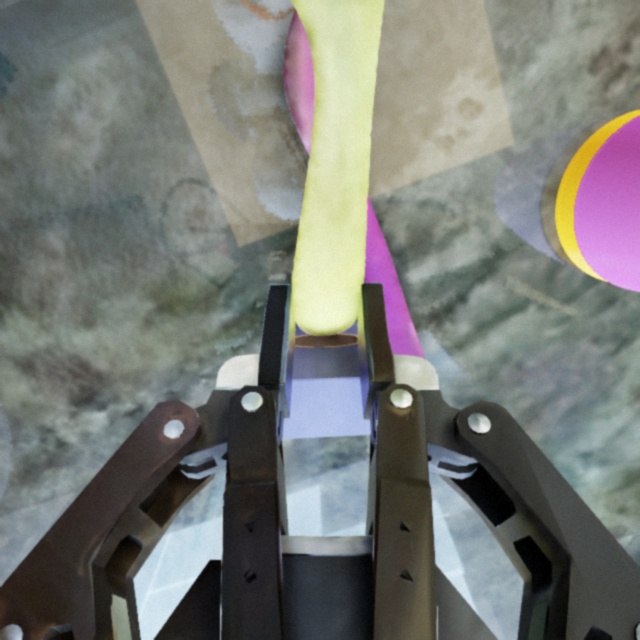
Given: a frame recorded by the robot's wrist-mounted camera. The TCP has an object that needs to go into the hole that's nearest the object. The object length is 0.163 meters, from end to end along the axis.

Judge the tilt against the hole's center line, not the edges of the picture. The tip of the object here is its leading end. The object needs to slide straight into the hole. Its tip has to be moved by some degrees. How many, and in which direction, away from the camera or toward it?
5.5 degrees, toward the camera.
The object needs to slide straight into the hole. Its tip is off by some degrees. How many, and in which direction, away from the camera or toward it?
5.5 degrees, away from the camera.
